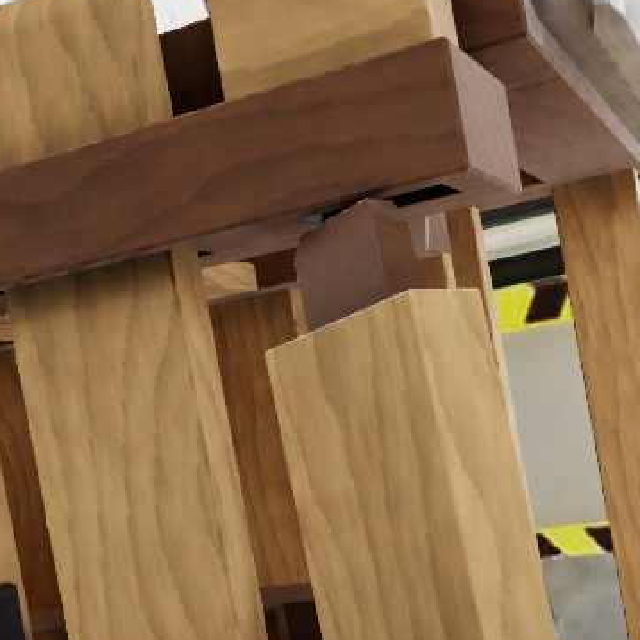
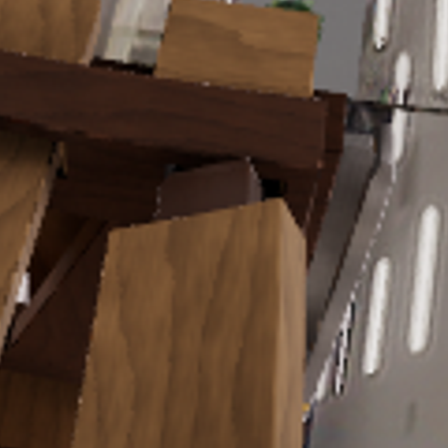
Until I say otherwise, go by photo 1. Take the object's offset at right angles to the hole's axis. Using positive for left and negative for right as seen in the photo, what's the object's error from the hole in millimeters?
+3 mm

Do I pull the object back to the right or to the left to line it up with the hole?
right

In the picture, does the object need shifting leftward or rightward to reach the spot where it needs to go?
It needs shifting rightward.

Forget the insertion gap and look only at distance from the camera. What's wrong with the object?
Too close to the camera.

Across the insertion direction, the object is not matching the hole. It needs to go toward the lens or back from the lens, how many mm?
Back from the lens, 3 mm.

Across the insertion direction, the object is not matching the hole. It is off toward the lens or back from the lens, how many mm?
Toward the lens, 3 mm.

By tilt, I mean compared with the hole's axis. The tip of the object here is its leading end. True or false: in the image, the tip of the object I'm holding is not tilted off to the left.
False

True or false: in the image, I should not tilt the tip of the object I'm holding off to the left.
True

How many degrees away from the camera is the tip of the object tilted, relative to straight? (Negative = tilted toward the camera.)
6°

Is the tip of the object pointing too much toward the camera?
No

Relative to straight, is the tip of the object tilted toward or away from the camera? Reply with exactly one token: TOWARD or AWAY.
AWAY
